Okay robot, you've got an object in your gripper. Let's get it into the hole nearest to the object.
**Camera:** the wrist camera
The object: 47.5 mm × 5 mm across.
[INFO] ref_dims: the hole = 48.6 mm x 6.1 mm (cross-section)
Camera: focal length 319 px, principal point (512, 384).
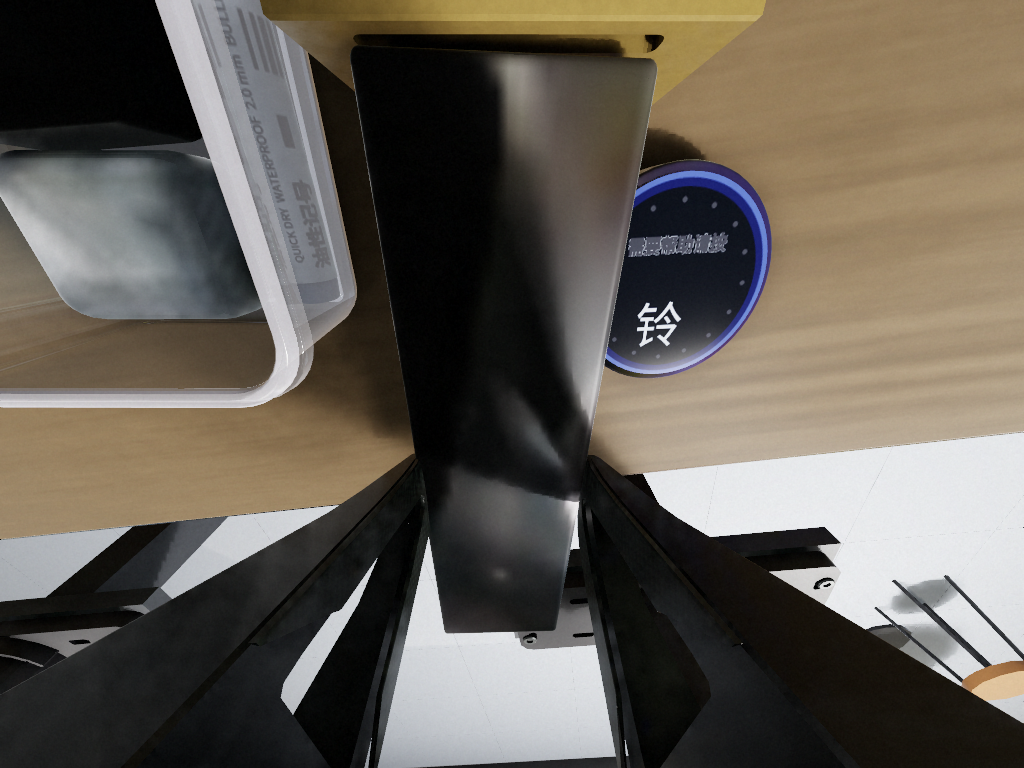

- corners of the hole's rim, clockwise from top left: (348, 34), (668, 34), (652, 53), (364, 53)
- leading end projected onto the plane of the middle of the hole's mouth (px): (506, 34)
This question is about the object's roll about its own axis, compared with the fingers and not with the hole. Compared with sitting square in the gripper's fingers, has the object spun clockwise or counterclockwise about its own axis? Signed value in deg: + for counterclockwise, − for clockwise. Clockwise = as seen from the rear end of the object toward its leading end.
-1
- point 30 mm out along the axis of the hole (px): (510, 247)
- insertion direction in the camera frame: [0.00, -0.89, -0.45]
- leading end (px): (506, 54)
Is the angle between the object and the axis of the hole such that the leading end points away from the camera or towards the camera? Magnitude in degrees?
2 degrees towards
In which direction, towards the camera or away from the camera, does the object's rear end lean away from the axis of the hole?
away
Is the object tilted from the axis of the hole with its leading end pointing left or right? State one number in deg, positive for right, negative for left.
+1
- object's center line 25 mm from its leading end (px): (504, 232)
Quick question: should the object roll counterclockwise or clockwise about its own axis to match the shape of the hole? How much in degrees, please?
2 degrees counterclockwise
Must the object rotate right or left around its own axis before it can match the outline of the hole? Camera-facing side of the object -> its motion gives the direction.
left
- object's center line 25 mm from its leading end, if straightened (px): (507, 232)
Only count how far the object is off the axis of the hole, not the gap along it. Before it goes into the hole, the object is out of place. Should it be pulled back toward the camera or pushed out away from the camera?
Pushed out
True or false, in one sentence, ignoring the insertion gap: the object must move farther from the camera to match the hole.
True, it must move farther from the camera.
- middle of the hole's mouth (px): (509, 44)
